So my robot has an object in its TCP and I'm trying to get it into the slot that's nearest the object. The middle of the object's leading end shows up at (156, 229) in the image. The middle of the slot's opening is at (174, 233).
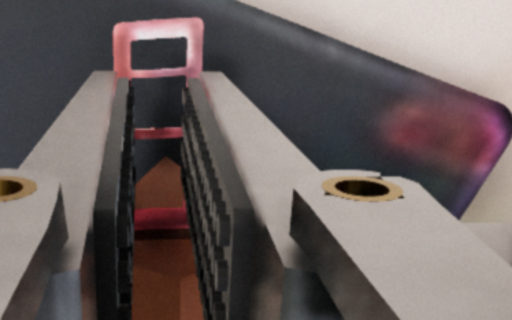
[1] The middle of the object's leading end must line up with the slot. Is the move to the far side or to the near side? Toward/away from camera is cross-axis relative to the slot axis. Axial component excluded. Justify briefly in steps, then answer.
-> Leading end at (156, 229), slot at (174, 233)
Gap along the axis ≈ 2.0 mm
Pushed straight in, it lands at (156, 238)
Its miss has a component of 5.1 px to the near side
Scale that way ≈ 2.31 px/mm
Offset = 5.1 / 2.31 = 2.2 mm
Answer: far side
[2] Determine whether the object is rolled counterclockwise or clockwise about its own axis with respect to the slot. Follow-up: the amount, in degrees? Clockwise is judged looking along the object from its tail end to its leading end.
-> 1° clockwise
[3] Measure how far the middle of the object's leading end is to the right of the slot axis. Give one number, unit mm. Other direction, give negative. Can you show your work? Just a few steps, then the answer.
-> Leading end at (156, 229), slot at (174, 233)
Gap along the axis ≈ 2.0 mm
Pushed straight in, it lands at (156, 238)
Its miss has a component of 18.5 px left
Scale that way ≈ 4.93 px/mm
Offset = 18.5 / 4.93 = 3.8 mm
Answer: -3.8
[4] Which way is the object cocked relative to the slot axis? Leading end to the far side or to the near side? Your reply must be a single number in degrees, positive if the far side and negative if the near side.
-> -9
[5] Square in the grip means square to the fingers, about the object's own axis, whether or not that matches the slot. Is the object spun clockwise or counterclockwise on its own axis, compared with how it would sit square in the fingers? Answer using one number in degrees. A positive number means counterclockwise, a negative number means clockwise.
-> 0
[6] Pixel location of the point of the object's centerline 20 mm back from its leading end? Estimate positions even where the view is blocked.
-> (154, 128)
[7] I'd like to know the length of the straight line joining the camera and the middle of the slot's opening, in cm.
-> 14.3 cm
